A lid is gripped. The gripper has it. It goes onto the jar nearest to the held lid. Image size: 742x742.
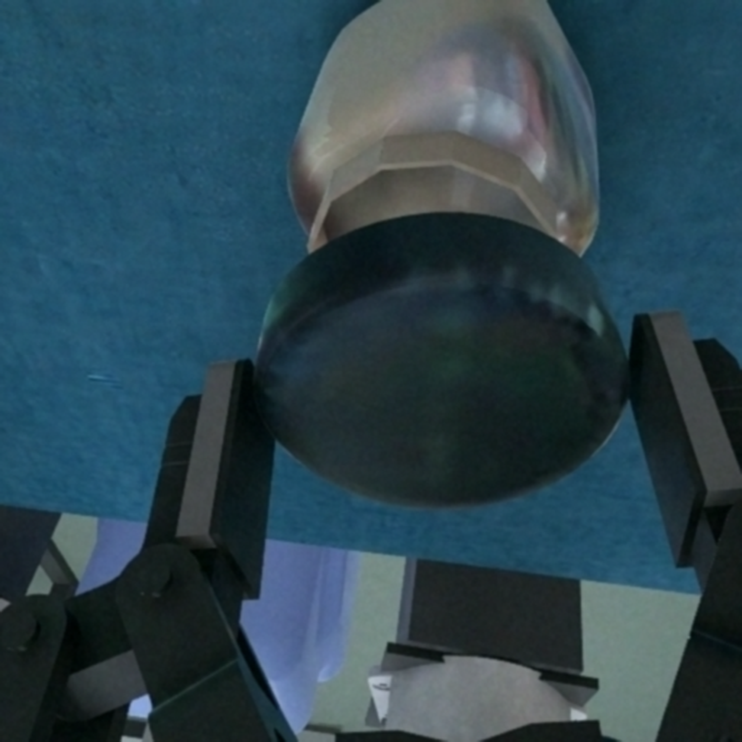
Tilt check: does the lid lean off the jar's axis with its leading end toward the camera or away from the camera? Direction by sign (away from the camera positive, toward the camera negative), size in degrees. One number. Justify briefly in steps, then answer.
If it were straight, the lid would be seen about 48° from end-on
It's seen about 47° from end-on
Its tail end leans 48 - 47 = 1° toward the camera, so its leading end points away from the camera
=> +1
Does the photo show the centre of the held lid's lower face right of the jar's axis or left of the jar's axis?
right
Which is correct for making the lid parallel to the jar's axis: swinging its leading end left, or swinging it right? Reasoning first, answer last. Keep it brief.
Leading end at (437, 357)
10 mm back along its center line: (440, 398)
If it were straight, that would be at (432, 398)
The difference has a component of 7.2 px right
At about 5.55 px/mm, that's 7.2 / 5.55 = 1.3 mm
Its tail end leans asin(1.3 / 10) = 7° that way, so its leading end points left
=> right
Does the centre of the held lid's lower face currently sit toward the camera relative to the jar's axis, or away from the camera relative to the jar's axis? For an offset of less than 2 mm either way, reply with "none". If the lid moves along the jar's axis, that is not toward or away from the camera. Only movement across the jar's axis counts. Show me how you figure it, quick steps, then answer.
Leading end at (437, 357), jar at (431, 265)
Gap along the axis ≈ 45.3 mm
Pushed straight on, it lands at (454, 208)
Its miss has a component of 59.4 px toward the camera
Scale that way ≈ 3.32 px/mm
Offset = 59.4 / 3.32 = 17.9 mm
=> toward
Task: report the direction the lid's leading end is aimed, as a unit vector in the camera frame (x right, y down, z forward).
[0.01, -0.74, 0.67]
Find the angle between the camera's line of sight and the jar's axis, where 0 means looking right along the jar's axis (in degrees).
42 degrees
